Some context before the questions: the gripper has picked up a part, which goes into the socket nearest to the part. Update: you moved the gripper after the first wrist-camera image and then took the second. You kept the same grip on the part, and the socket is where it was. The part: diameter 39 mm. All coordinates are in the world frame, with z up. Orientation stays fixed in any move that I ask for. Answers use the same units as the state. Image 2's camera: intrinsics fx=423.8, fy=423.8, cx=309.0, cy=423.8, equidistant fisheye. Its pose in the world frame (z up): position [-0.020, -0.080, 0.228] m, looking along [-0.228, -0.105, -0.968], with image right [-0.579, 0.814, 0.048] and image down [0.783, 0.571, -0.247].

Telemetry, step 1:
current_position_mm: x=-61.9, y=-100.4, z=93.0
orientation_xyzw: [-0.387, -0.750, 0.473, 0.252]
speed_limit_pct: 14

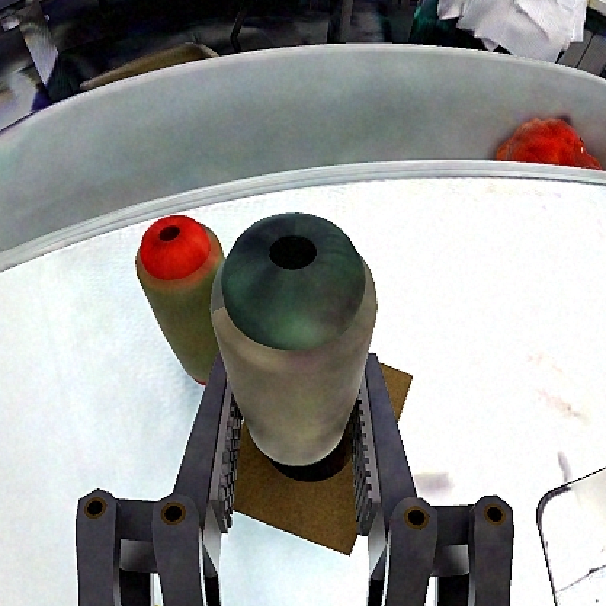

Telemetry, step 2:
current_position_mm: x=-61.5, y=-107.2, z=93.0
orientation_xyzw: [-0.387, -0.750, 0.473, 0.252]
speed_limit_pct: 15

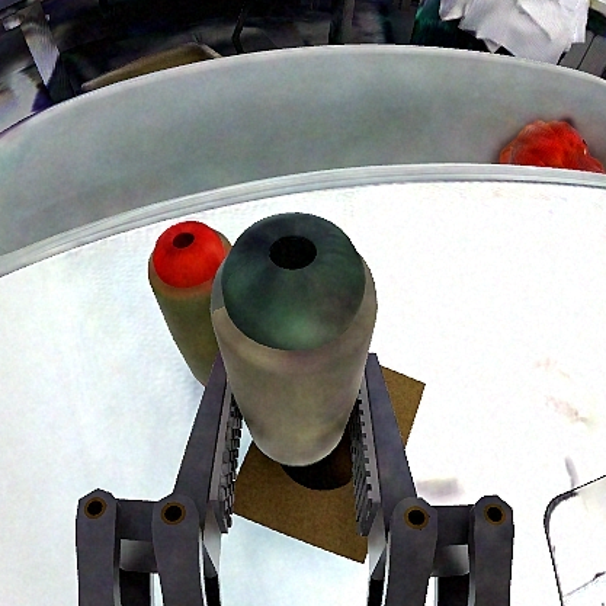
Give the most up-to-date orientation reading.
[-0.387, -0.750, 0.473, 0.252]
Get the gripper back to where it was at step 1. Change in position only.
x=-0.4, y=6.8, z=0.0
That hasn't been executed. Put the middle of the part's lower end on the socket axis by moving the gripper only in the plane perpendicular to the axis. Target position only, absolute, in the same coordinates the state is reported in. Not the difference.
x=-62.1, y=-93.7, z=93.0
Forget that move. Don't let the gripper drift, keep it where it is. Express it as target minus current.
x=0.0, y=0.0, z=0.0
